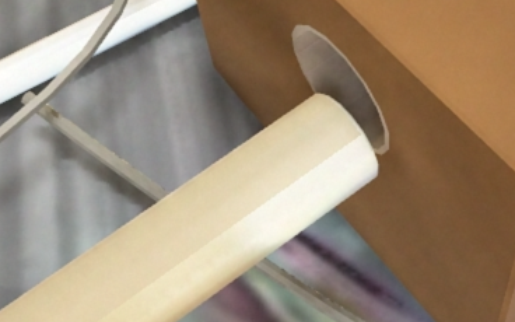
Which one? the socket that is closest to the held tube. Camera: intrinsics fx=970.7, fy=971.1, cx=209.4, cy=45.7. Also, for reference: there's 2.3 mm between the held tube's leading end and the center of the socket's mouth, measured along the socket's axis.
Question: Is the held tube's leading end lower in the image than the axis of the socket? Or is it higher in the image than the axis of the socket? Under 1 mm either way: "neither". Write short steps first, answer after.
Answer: Leading end at [348, 133], socket at [338, 89]
Gap along the axis ≈ 2.3 mm
Pushed straight in, it lands at [360, 124]
Its miss has a component of 41.1 px down in the image
Scale that way ≈ 6.89 px/mm
Offset = 41.1 / 6.89 = 6.0 mm
Answer: Lower
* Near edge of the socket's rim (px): [357, 75]
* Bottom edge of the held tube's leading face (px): [378, 176]
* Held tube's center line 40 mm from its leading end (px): [118, 295]
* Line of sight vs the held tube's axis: 73°
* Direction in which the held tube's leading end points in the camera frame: [0.82, -0.53, 0.23]
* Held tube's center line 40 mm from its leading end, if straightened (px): [118, 295]
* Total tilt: 0°
